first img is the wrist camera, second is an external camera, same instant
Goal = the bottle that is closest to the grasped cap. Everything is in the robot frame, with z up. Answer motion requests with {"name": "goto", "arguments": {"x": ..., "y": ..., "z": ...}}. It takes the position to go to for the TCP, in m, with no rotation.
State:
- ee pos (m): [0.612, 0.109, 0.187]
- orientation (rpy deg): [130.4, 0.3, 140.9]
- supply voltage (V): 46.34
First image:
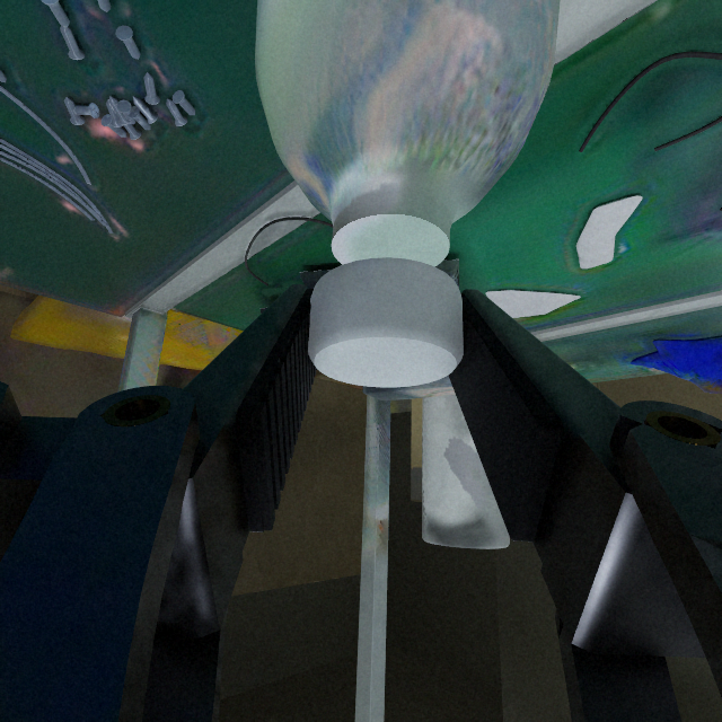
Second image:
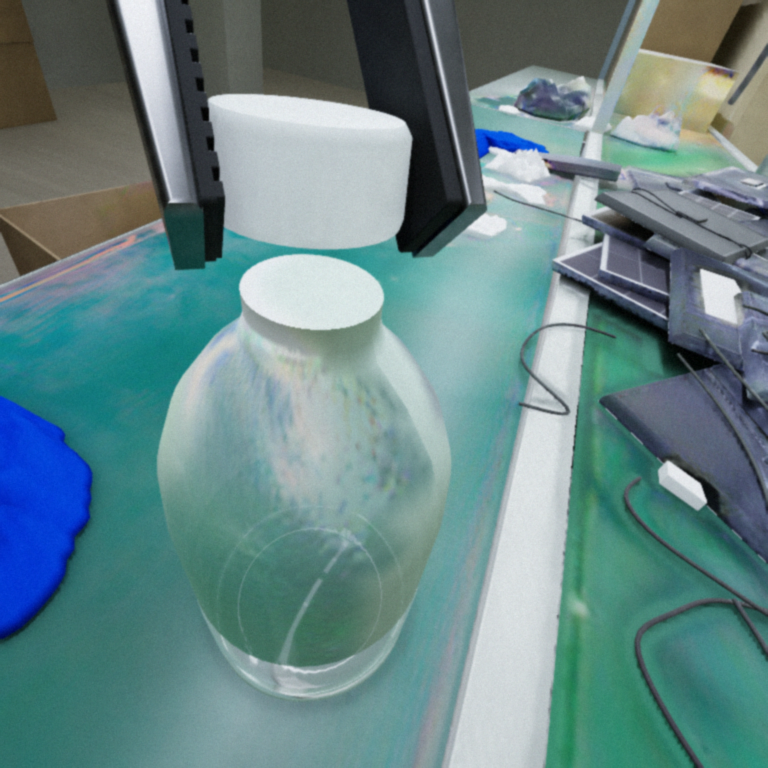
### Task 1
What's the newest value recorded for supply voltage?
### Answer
46.34 V
